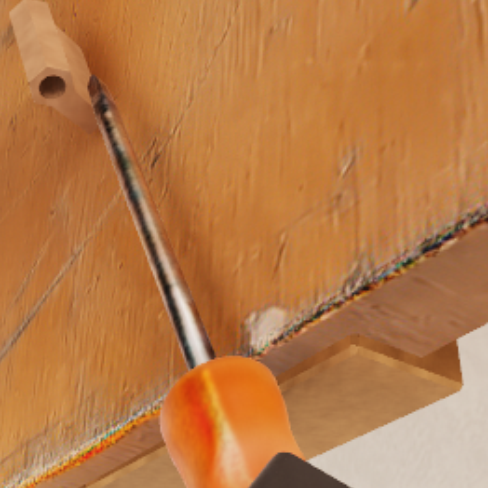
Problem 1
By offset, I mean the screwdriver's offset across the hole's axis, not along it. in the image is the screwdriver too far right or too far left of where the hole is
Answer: too far right
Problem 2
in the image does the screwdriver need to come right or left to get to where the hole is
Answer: left
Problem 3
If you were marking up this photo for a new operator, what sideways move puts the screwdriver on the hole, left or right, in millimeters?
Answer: Left, 9.9 mm
